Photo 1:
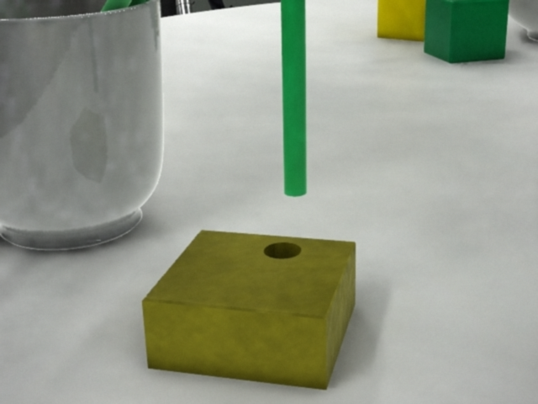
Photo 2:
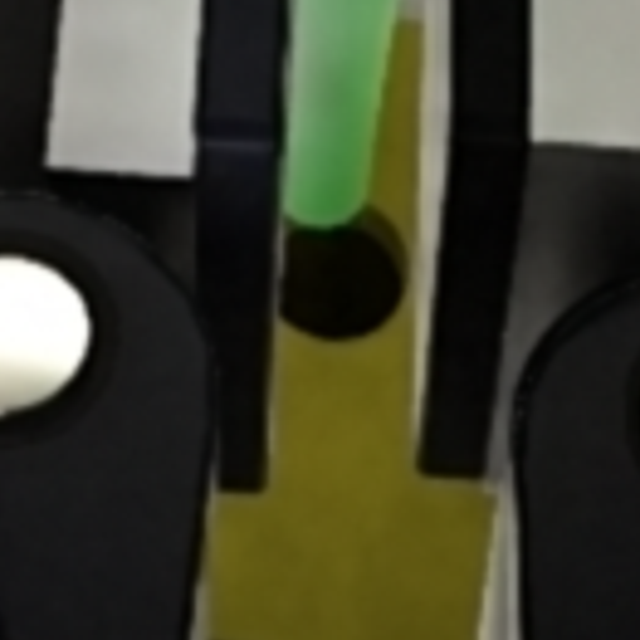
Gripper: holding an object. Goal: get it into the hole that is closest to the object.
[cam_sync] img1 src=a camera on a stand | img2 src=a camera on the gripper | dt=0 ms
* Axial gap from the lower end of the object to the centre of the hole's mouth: 20 mm
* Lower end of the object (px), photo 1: (295, 192)
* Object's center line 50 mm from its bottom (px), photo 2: (334, 77)
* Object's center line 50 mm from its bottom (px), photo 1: (293, 39)
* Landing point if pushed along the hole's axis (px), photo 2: (317, 214)
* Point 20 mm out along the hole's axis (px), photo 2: (337, 237)
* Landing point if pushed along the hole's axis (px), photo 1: (296, 248)
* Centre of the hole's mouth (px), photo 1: (282, 250)
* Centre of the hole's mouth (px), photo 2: (334, 267)
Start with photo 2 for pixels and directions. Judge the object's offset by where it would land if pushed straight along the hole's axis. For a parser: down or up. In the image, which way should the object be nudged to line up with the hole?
down
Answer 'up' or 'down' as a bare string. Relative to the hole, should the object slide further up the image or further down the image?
down
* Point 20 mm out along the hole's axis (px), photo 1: (281, 194)
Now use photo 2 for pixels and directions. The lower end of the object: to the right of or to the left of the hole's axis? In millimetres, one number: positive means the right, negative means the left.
-1
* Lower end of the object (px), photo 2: (320, 181)
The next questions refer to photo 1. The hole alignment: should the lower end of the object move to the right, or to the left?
Left
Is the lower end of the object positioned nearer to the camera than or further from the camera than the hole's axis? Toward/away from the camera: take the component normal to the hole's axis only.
Further
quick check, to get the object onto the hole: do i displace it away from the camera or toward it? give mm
toward the camera, 1 mm
